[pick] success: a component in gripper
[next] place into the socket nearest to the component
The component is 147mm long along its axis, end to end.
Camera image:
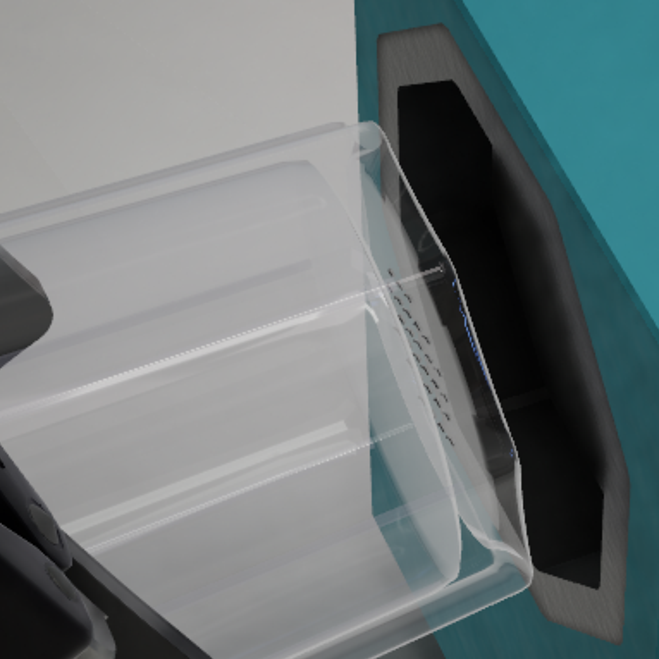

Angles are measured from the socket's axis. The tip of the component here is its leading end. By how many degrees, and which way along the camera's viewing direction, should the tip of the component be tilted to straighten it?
5° away from the camera

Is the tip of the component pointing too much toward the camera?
Yes

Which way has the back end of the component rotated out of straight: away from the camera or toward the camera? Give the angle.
Away from the camera, 5°

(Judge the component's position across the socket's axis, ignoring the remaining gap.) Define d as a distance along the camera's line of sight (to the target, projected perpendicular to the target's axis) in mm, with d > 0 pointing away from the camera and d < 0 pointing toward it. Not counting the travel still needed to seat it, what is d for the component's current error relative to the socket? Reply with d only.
2

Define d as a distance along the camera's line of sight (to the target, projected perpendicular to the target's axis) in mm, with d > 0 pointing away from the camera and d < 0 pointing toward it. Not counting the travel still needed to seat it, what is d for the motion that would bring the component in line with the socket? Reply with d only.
-2

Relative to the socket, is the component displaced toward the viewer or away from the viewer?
Away from the viewer

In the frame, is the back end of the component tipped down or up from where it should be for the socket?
down
